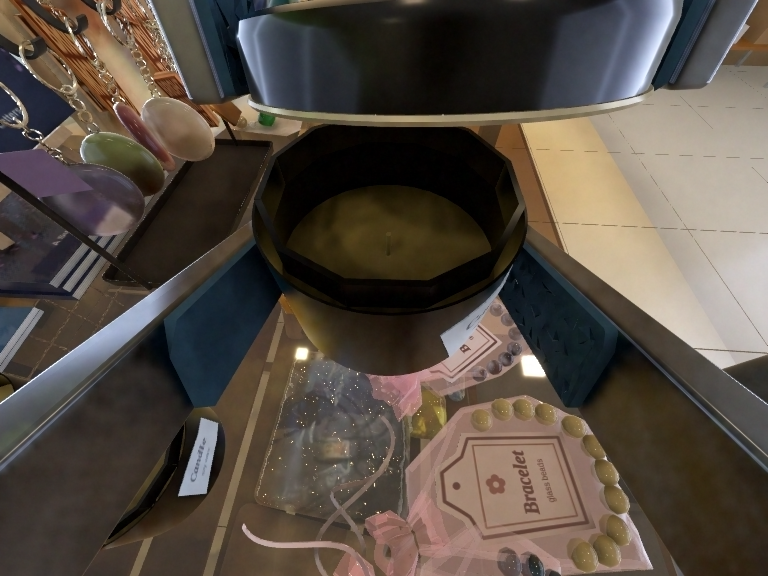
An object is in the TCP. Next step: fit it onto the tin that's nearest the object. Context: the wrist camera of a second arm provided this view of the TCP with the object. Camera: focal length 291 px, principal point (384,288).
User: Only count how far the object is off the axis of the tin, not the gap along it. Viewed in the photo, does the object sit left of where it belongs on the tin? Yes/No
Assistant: No
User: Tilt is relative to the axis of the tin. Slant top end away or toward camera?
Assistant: toward
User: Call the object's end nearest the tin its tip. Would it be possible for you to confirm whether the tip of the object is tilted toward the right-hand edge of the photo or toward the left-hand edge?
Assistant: It is tilted toward the right-hand edge.
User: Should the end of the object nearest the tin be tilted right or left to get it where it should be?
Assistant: left
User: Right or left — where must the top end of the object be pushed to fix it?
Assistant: It must be pushed to the right.
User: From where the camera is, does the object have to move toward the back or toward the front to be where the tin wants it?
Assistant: front
